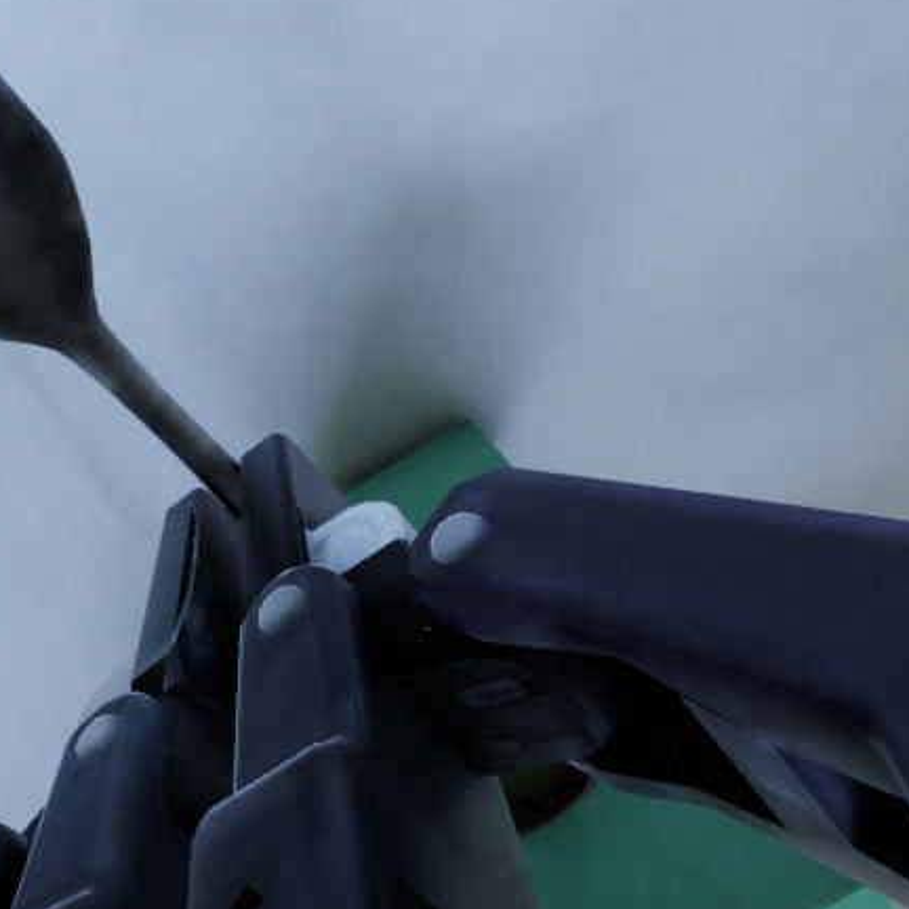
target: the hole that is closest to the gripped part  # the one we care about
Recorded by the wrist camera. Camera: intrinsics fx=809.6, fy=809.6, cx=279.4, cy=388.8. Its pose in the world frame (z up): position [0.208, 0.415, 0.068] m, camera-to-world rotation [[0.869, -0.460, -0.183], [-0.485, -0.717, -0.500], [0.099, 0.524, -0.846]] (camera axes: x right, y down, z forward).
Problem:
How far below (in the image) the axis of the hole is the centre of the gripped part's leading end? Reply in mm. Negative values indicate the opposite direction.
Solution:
-1.8
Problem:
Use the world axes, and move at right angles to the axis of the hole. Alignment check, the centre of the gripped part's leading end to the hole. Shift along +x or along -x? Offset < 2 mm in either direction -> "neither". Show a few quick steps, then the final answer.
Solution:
Move right ≈ -2.8 mm, along [0.99, 0.00, 0.11]
Move toward the bottom of the picture ≈ 1.8 mm, along [-0.11, 0.00, 0.99]
x: -2.8 × 0.99 + 1.8 × -0.11 = -3.0 mm
=> -x
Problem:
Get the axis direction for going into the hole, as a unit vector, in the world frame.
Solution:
[0.00, -1.00, 0.00]
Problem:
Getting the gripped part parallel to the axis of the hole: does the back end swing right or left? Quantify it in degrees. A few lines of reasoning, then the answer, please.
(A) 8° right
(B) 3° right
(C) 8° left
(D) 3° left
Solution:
Leading end at [545, 790]
50 mm back along its center line: [416, 663]
If it were straight, that would be at [452, 653]
The difference has a component of 37.9 px left
At about 5.66 px/mm, that's 37.9 / 5.66 = 6.7 mm
Its back end leans asin(6.7 / 50) = 8° that way, so its leading end points right
=> A
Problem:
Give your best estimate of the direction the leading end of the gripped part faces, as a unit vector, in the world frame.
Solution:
[0.13, -0.99, 0.03]
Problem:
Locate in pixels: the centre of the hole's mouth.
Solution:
[536, 804]
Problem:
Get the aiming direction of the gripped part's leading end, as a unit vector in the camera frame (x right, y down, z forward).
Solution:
[0.60, 0.66, 0.45]
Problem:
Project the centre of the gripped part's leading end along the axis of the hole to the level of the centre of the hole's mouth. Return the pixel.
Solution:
[547, 792]
